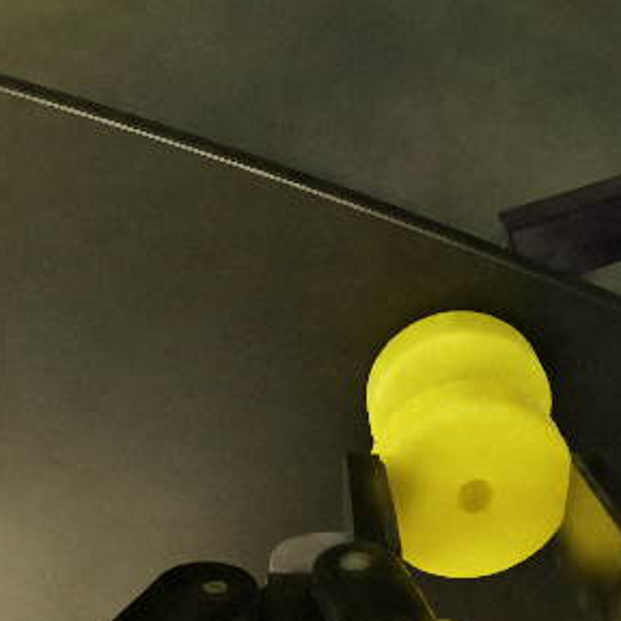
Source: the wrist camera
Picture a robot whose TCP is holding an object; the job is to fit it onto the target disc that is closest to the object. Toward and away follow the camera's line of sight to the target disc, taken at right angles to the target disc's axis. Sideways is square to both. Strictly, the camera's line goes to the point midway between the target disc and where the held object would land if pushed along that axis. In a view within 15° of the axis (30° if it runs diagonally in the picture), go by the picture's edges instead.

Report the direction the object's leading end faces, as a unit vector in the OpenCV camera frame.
[-0.03, -0.44, 0.90]
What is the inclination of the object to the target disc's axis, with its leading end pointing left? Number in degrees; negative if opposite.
+2
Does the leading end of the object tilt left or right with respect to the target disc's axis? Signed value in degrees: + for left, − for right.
+2
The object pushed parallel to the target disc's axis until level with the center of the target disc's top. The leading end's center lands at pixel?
(453, 426)
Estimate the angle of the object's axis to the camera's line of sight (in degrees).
32°
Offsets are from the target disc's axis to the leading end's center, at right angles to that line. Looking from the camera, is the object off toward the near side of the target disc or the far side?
Far side
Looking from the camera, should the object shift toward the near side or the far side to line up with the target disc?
Near side
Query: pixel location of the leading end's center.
(465, 465)
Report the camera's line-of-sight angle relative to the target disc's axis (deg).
33°
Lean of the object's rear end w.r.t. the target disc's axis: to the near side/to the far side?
Near side
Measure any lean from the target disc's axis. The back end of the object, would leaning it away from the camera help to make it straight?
Yes
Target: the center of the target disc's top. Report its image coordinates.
(463, 416)
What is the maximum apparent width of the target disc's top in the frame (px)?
183 px
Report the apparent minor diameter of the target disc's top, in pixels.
154 px
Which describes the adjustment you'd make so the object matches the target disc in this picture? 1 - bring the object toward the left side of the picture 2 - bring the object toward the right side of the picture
2
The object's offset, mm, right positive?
-3 mm
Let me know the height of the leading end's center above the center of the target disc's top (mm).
14 mm
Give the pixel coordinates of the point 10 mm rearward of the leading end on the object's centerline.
(475, 494)
